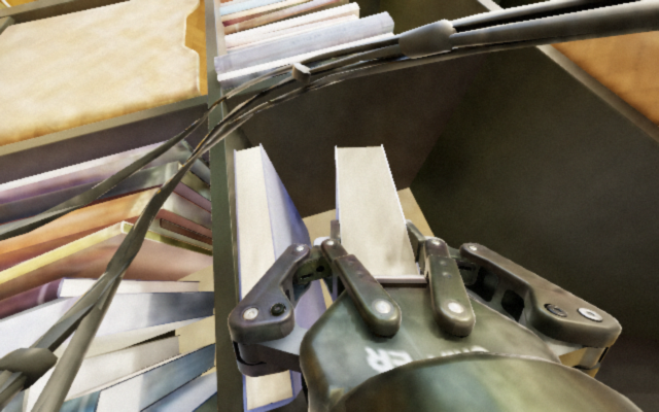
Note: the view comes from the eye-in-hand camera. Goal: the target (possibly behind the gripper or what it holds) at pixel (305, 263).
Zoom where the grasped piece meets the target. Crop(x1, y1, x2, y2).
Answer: crop(110, 2, 520, 412)
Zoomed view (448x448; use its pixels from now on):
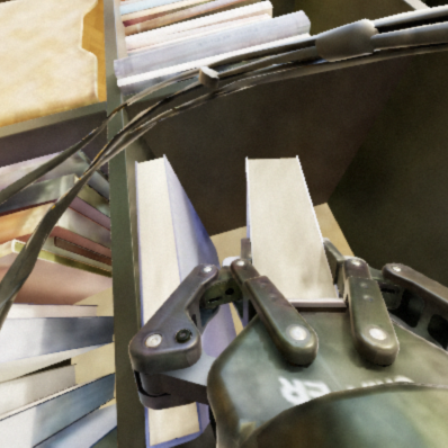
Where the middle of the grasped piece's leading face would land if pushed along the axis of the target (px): (216, 304)
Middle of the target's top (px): (213, 285)
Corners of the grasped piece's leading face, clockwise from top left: (246, 155), (260, 425), (252, 400), (246, 262)
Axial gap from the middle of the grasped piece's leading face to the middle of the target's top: 39.9 mm

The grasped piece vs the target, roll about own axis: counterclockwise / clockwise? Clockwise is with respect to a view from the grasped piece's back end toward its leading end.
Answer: Clockwise
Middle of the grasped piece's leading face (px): (249, 294)

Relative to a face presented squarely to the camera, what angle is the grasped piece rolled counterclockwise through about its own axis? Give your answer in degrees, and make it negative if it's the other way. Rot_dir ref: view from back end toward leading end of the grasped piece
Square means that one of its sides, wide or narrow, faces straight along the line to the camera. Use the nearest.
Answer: -19

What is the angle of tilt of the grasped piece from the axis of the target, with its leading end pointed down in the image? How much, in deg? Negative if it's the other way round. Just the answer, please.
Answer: -15
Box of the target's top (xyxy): [163, 152, 244, 433]
